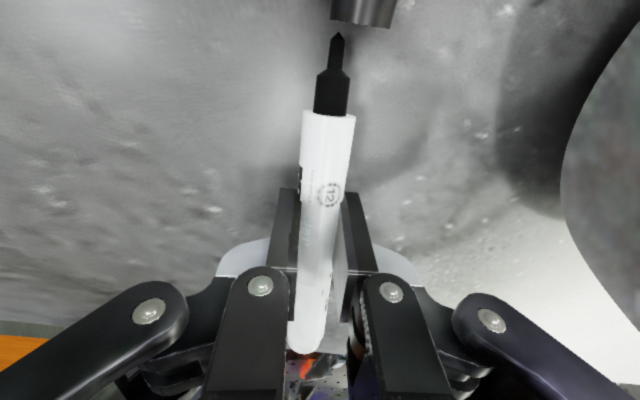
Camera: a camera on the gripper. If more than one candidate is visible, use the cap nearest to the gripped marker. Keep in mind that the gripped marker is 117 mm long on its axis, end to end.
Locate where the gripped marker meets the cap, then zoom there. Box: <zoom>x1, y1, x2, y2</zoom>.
<zoom>260, 0, 420, 160</zoom>
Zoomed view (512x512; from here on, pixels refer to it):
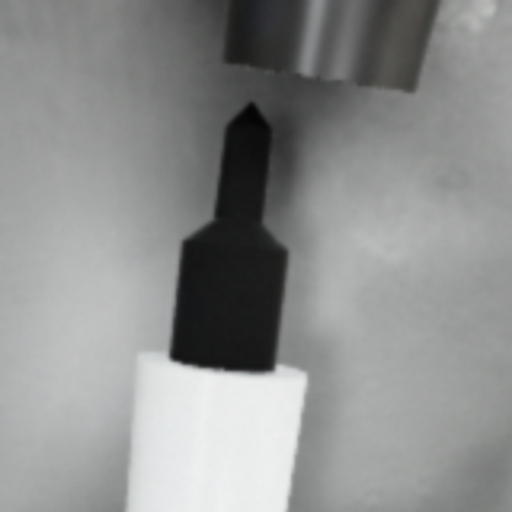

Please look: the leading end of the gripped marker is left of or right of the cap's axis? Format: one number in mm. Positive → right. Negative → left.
-5

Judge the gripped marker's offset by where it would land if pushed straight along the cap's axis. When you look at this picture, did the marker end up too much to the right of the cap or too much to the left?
left

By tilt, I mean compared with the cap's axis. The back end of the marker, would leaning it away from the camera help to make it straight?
Yes

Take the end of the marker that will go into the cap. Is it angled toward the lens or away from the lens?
Away from the lens

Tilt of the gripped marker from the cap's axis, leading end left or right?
left

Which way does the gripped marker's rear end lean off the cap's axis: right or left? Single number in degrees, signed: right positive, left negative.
2

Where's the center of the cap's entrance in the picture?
[318, 78]

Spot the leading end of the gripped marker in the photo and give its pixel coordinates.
[252, 100]

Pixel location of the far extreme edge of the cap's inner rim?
[316, 78]

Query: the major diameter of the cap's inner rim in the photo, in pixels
130

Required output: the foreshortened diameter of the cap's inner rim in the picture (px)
1

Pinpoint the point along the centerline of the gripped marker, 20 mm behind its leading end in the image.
[223, 353]

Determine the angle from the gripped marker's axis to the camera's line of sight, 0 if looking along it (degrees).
81

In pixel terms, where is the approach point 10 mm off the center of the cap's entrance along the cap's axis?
[294, 213]

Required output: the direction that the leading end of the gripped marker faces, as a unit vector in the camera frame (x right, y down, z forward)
[0.10, -0.91, -0.41]

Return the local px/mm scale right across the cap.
12.3

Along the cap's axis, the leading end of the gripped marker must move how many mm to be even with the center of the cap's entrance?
2 mm

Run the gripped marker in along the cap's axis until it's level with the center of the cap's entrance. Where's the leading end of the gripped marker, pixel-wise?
[257, 68]

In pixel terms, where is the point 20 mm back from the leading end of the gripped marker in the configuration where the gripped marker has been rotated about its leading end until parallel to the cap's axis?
[217, 345]

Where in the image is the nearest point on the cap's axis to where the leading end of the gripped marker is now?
[312, 110]

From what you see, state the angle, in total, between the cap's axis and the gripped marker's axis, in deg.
10
